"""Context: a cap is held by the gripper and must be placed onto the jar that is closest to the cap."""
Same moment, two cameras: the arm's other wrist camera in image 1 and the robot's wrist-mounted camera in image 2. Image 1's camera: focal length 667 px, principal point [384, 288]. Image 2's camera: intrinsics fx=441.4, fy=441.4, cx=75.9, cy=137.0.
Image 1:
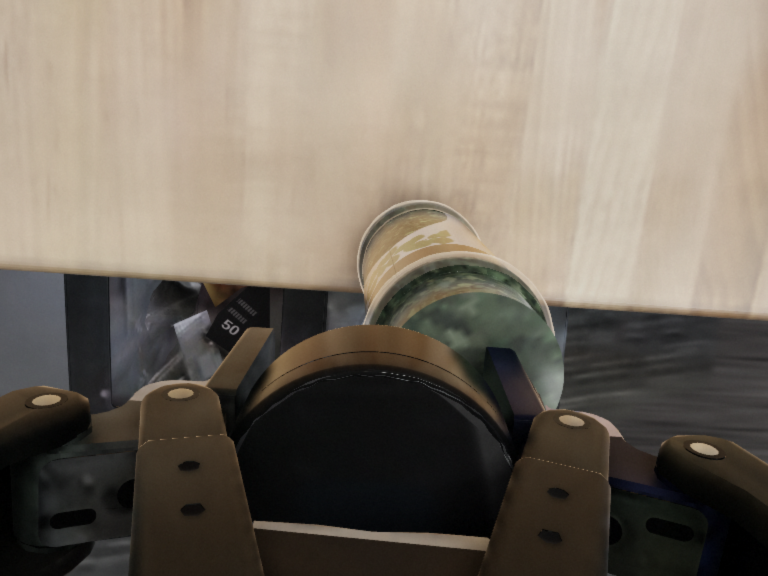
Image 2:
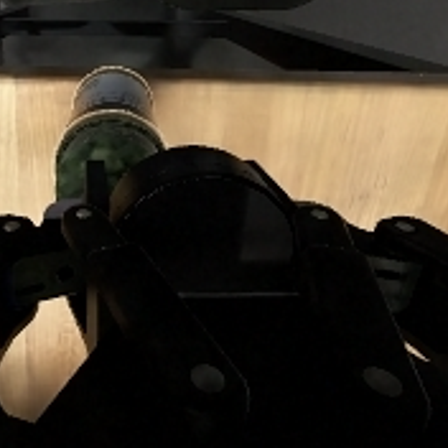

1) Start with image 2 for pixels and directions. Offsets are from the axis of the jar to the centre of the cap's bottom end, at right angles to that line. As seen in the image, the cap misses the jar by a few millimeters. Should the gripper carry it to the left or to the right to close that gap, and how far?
To the left, 23.5 mm
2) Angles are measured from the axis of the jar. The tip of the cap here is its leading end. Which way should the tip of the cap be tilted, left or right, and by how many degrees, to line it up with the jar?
Right, 3 degrees
